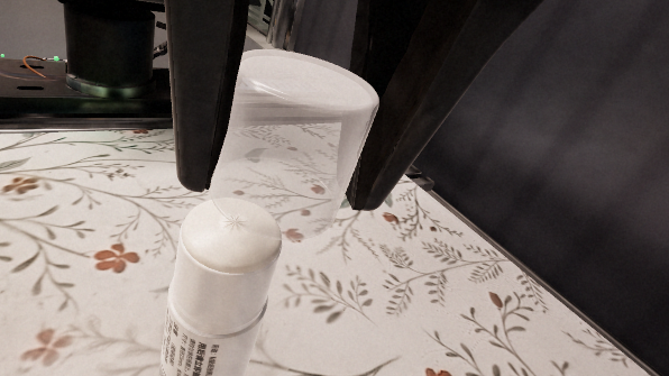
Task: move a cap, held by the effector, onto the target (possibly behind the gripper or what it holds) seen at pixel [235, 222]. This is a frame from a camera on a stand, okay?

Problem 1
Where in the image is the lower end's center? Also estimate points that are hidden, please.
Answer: (274, 193)
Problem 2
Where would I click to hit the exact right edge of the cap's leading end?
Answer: (336, 208)
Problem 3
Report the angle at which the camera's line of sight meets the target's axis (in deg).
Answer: 49
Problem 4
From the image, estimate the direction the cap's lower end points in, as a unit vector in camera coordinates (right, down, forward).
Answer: [-0.25, 0.83, 0.50]
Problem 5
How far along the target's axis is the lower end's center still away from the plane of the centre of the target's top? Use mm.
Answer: 12.6 mm
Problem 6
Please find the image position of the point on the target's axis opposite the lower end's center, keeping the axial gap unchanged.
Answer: (245, 176)
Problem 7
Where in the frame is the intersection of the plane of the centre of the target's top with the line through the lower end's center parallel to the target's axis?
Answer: (261, 239)
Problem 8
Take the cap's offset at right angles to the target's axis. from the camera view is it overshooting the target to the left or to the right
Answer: to the right
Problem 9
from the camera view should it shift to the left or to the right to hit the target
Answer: to the left
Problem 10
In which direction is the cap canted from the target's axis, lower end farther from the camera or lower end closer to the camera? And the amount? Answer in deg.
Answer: 1 degree farther
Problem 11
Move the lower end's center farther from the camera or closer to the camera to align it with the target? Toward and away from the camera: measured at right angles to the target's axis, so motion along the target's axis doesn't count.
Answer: farther
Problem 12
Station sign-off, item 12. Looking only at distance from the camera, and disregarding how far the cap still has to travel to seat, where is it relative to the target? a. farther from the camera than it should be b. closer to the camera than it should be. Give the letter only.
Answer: b
